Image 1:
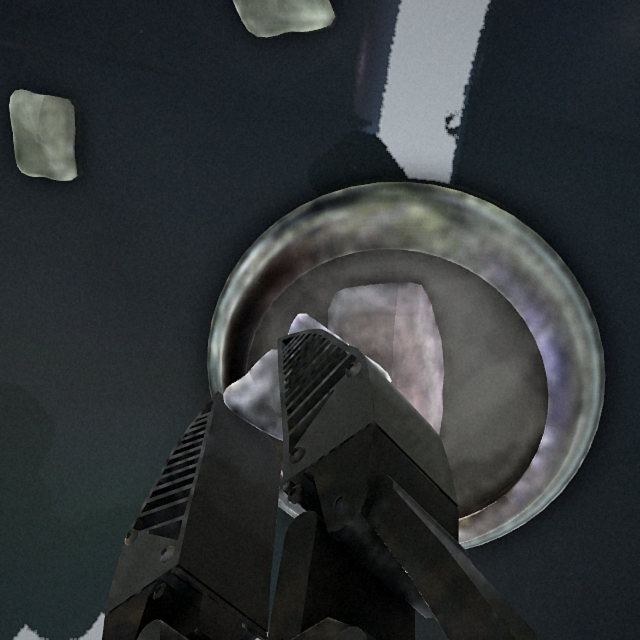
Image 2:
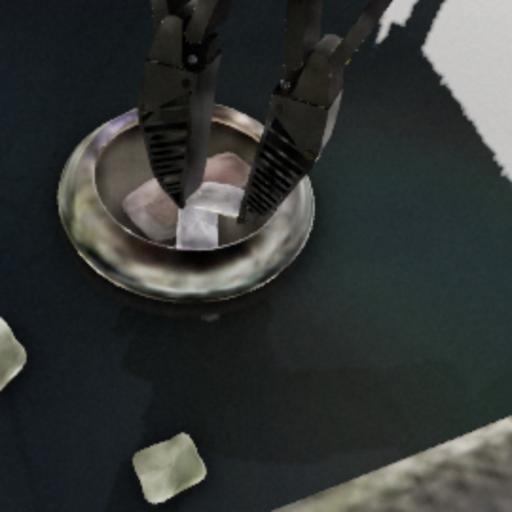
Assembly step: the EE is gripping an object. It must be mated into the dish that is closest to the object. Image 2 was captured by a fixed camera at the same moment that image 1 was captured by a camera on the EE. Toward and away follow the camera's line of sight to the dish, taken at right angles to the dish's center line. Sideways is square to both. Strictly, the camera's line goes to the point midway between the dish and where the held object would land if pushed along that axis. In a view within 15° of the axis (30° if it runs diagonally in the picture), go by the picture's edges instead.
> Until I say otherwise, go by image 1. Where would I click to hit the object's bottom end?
(282, 398)
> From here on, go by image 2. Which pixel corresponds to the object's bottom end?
(220, 201)
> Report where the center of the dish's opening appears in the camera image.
(190, 171)
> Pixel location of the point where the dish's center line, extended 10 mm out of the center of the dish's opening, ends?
(192, 156)
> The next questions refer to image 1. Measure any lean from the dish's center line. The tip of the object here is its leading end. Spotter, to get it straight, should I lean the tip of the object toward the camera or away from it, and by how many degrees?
Away from the camera, 9°
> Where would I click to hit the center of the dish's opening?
(389, 399)
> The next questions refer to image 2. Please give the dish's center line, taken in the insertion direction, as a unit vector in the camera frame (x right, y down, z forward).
[-0.28, 0.47, 0.84]
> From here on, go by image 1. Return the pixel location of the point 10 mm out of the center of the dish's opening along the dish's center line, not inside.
(385, 413)
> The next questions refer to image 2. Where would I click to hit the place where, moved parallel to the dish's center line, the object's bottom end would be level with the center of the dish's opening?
(217, 217)
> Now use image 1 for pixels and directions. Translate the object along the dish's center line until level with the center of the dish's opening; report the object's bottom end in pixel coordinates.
(291, 384)
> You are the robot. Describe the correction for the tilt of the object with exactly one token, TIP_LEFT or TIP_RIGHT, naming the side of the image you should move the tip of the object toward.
TIP_RIGHT
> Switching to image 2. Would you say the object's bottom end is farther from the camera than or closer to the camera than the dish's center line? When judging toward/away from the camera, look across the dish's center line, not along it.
closer
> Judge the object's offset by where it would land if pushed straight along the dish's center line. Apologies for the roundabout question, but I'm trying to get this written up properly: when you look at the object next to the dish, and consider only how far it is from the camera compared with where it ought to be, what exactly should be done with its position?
Move it farther from the camera
